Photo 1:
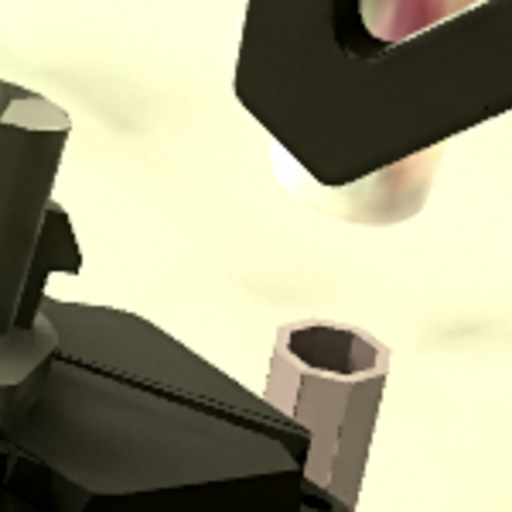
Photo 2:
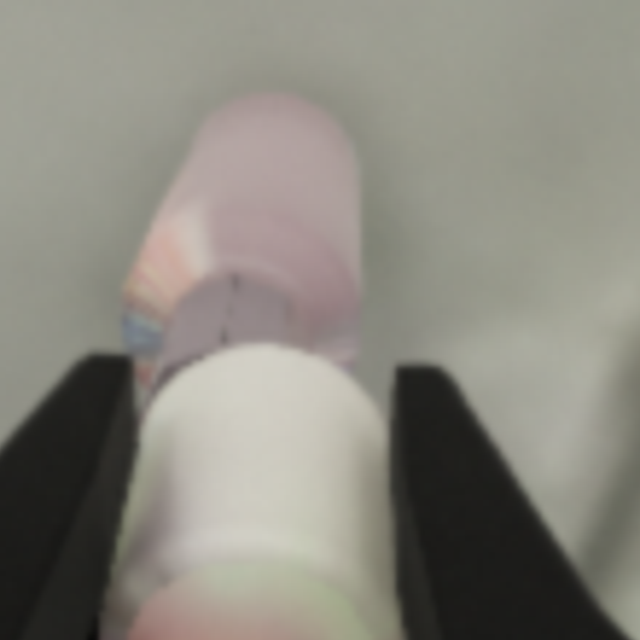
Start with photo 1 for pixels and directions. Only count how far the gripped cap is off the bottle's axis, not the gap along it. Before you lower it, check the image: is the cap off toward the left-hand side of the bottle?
Yes
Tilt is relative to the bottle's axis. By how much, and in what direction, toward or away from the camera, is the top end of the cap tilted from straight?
2.2° toward the camera
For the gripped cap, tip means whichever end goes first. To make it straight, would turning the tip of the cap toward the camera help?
Yes
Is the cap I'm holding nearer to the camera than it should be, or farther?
It's farther than it should be.
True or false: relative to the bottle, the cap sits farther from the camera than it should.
True
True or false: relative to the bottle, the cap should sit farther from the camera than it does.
False
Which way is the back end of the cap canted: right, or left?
It's canted right.
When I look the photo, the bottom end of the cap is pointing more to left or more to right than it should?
left
